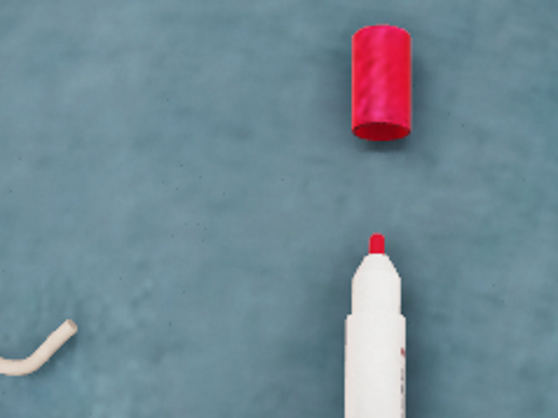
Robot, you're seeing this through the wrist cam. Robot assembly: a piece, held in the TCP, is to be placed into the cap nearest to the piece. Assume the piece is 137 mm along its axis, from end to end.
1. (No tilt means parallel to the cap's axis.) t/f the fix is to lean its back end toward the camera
false

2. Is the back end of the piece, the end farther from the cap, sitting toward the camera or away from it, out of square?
Toward the camera

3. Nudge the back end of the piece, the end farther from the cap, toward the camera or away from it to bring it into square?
Away from it

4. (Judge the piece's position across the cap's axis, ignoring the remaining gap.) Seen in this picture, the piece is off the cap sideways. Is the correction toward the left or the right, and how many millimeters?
Toward the right, 1.0 mm

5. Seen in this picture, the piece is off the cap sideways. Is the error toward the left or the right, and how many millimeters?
Toward the left, 1.0 mm

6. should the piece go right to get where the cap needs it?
yes
